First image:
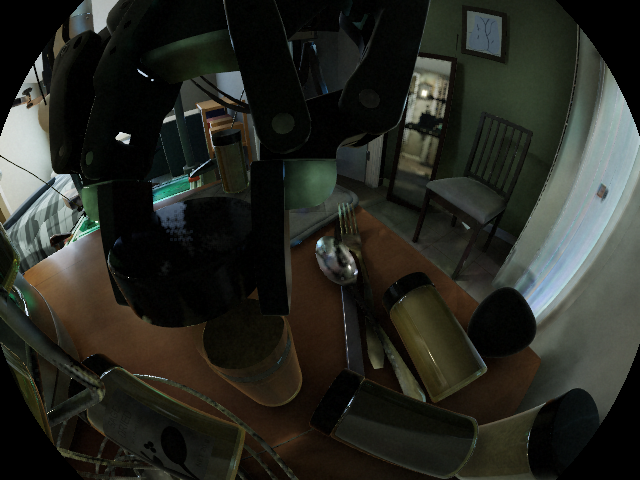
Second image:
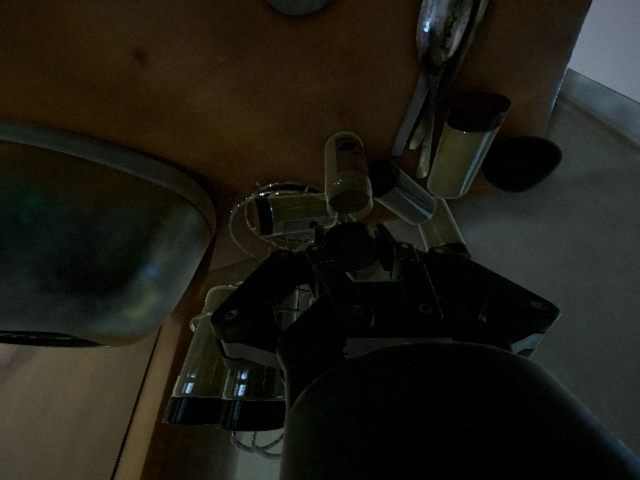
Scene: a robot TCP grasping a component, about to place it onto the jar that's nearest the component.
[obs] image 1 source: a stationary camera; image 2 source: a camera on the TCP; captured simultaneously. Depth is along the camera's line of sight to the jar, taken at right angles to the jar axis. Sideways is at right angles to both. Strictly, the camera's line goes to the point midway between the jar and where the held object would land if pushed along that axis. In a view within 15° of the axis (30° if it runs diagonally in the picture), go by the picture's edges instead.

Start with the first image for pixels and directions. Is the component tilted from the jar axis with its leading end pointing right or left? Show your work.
Leading end at [193, 268]
10 mm back along its center line: [183, 238]
If it were straight, that would be at [180, 242]
The difference has a component of 4.3 px right
At about 3.62 px/mm, that's 4.3 / 3.62 = 1.2 mm
Its back end leans asin(1.2 / 10) = 7° that way, so its leading end points left
Answer: Left

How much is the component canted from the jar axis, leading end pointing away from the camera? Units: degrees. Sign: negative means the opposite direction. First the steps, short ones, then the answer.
Leading end at [193, 268]
10 mm back along its center line: [183, 238]
If it were straight, that would be at [180, 242]
The difference has a component of 2.7 px farther from the camera
At about 2.07 px/mm, that's 2.7 / 2.07 = 1.3 mm
Its back end leans asin(1.3 / 10) = 7° that way, so its leading end points closer to the camera
Answer: -7

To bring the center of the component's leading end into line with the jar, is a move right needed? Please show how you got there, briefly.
Leading end at [193, 268], jar at [241, 332]
Gap along the axis ≈ 45.0 mm
Pushed straight on, it lands at [235, 337]
Its miss has a component of 7.8 px left
Scale that way ≈ 2.21 px/mm
Offset = 7.8 / 2.21 = 3.5 mm
Answer: Yes

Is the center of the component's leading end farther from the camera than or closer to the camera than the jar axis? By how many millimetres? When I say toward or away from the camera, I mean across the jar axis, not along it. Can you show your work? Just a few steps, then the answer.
The first image: leading end at [193, 268], jar at [241, 332]
The second image: leading end at [349, 242], jar at [348, 200]
Let g be the gap along the axis, d the offset away from the first image's camera, and s the offset to the right in the first image
s ≈ -3.5 mm
In the first image it looks 22.6 mm out along the axis: 0.51 g + 0.86 d + 0.03 s = 22.6
In the second image it looks 33.2 mm out along the axis: 0.71 g - 0.64 d - 0.3 s = 33.2
Solving: g = 45.0 mm, d = -0.3 mm
Answer: Closer, 0.3 mm
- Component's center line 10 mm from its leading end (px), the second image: [351, 252]
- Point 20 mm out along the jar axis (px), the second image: [350, 216]
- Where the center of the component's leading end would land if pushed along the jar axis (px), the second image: [345, 202]

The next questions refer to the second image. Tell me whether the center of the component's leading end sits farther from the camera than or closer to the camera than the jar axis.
Farther
